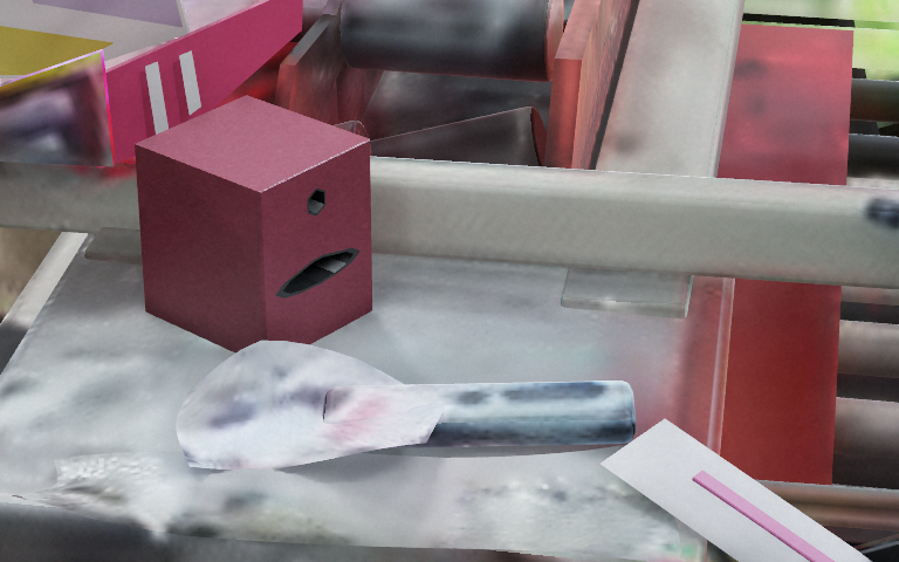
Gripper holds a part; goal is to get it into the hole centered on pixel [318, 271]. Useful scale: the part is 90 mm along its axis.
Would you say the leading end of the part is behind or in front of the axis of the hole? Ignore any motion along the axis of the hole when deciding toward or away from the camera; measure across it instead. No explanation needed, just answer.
Behind
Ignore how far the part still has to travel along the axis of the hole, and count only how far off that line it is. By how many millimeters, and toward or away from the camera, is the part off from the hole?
10 mm away from the camera.
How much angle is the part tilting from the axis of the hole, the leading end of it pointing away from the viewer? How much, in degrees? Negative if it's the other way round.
-9
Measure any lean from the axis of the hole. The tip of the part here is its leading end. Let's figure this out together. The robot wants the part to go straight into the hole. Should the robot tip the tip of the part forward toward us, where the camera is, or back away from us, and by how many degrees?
Back away from us, 9 degrees.
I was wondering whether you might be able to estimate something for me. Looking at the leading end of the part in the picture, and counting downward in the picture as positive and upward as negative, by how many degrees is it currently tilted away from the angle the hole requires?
-12°
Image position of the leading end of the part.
(632, 440)
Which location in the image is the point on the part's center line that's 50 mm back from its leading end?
(781, 543)
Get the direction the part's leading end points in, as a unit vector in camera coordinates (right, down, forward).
[-0.74, -0.51, 0.43]
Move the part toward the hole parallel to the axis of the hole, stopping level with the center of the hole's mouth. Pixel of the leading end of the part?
(324, 312)
